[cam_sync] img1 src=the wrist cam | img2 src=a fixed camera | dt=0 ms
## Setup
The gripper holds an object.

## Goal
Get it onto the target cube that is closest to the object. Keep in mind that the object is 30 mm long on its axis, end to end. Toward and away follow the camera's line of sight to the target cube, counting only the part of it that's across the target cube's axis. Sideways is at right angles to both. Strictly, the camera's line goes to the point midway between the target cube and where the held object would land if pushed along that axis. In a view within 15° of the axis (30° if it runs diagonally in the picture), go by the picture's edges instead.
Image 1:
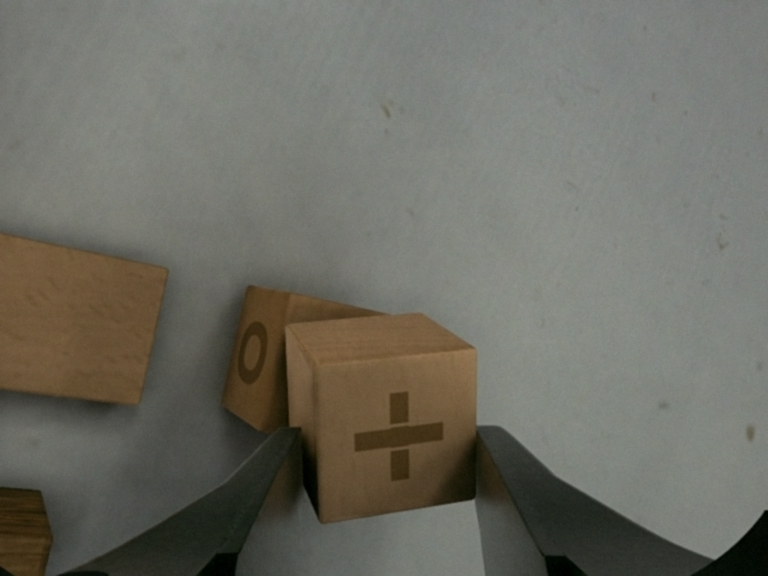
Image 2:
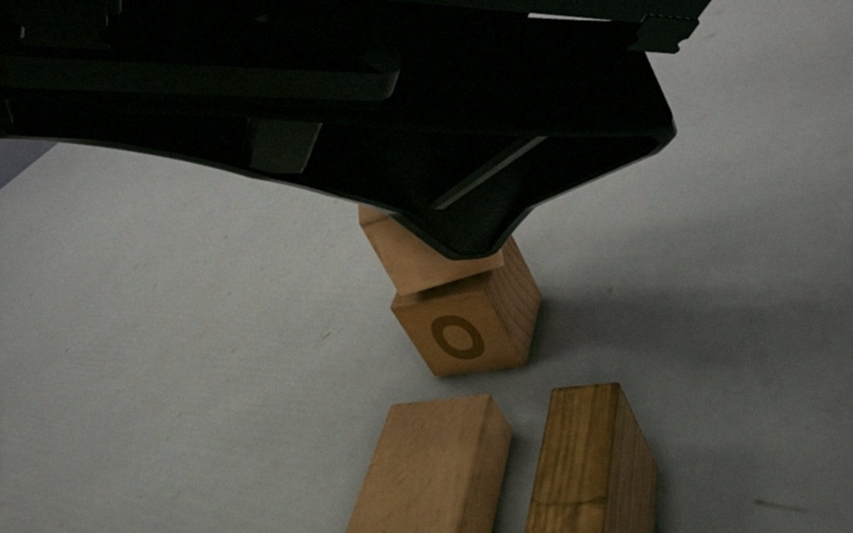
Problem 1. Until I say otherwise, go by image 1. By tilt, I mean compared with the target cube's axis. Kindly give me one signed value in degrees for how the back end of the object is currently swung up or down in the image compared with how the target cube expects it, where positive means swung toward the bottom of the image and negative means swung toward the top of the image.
+11°
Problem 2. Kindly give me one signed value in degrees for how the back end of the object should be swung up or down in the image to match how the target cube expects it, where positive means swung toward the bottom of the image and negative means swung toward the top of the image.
-11°
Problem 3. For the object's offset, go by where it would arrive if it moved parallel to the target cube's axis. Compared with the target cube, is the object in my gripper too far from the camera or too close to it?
It's too far from the camera.
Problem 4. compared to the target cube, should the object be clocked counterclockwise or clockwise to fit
clockwise
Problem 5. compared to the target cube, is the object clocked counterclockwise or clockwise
counterclockwise
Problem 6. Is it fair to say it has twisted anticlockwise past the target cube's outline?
Yes
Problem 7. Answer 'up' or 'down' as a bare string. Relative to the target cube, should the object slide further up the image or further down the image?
up
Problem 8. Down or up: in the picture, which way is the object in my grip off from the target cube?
down
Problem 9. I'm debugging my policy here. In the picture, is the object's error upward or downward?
Downward
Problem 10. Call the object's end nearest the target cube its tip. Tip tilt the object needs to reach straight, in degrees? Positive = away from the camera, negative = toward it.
-8°
